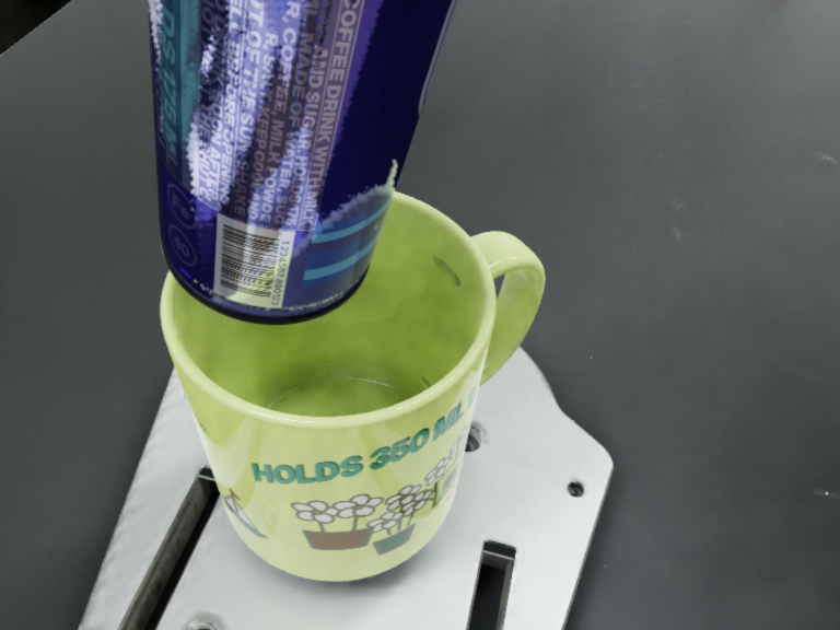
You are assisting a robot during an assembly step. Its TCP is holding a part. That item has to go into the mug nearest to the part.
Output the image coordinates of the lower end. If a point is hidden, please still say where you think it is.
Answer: (269, 240)
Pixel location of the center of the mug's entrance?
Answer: (332, 285)
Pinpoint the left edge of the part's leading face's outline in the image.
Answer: (160, 235)
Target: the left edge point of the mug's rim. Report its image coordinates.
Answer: (171, 299)
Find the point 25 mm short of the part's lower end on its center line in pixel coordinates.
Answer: (279, 169)
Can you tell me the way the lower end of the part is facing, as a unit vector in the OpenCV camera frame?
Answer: [-0.26, 0.55, 0.79]
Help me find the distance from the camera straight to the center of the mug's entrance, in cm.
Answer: 18.3 cm
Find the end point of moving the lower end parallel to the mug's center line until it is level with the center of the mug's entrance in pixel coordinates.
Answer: (273, 267)
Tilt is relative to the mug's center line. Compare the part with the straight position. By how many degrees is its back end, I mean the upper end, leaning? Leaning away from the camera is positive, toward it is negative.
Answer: -8°
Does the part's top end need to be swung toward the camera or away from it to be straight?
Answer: The top end needs to be swung away from the camera.
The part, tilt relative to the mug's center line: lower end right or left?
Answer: left
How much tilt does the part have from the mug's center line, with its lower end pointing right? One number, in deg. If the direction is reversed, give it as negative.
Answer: -10
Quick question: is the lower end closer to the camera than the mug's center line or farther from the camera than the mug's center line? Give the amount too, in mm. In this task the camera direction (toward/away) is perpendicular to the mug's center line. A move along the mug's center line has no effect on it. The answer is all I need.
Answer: 8 mm farther
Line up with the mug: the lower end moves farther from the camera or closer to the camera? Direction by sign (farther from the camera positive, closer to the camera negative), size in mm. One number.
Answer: -8
